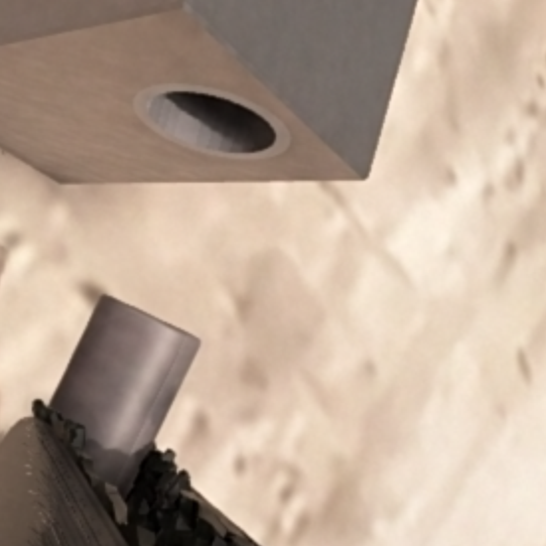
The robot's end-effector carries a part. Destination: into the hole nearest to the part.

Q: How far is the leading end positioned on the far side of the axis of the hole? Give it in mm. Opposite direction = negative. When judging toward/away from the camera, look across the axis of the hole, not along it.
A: 0.5

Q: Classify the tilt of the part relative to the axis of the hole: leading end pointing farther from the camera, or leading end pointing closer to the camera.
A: Closer

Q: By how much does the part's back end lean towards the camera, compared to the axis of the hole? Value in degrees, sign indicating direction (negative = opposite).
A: -9

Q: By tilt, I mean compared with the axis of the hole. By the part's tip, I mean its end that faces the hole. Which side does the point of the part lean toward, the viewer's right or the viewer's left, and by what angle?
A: The viewer's right, 9°

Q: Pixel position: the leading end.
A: [152, 316]

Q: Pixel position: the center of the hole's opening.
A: [210, 124]

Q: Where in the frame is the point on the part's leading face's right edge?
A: [203, 340]

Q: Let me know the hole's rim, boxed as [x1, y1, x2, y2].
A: [147, 91, 275, 153]

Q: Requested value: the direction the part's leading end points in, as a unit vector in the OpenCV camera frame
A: [0.43, -0.90, -0.05]

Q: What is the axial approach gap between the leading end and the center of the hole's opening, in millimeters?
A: 24.7 mm

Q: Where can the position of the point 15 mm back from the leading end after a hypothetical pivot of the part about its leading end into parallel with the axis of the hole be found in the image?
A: [116, 436]

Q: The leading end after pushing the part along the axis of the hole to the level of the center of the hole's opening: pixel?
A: [210, 125]
